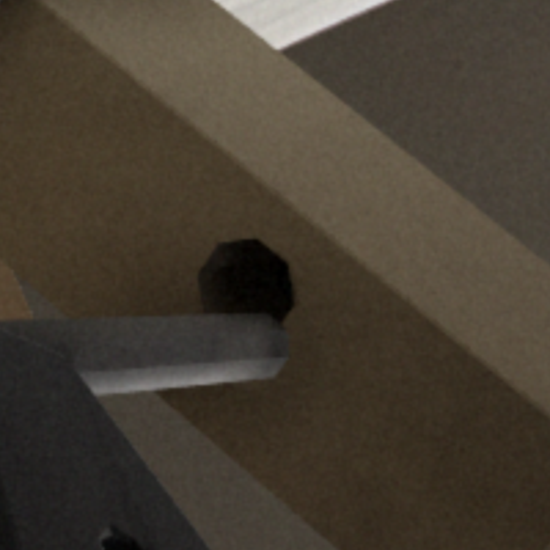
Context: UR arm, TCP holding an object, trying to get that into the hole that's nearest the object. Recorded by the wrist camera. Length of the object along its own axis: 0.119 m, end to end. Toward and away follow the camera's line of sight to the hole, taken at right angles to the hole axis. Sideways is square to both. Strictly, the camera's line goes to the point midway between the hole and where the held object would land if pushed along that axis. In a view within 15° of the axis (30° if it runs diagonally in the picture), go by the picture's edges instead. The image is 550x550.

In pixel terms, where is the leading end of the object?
[260, 346]
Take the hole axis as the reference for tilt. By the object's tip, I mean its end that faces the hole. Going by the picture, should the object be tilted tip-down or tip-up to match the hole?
tip-up
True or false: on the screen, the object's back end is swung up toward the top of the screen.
True
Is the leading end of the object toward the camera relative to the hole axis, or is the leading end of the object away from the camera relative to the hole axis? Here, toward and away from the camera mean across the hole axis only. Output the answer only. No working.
toward
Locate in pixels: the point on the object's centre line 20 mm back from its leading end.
[158, 352]
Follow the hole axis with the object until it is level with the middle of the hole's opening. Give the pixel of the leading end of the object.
[317, 323]
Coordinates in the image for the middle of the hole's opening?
[245, 289]
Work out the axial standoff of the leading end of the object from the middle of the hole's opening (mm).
12
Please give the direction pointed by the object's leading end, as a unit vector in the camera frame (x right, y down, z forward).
[0.35, 0.07, 0.93]
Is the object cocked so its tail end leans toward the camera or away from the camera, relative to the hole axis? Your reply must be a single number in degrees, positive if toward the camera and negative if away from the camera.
5
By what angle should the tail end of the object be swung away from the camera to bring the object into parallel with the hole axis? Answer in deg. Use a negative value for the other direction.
5
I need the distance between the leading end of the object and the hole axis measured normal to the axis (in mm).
7
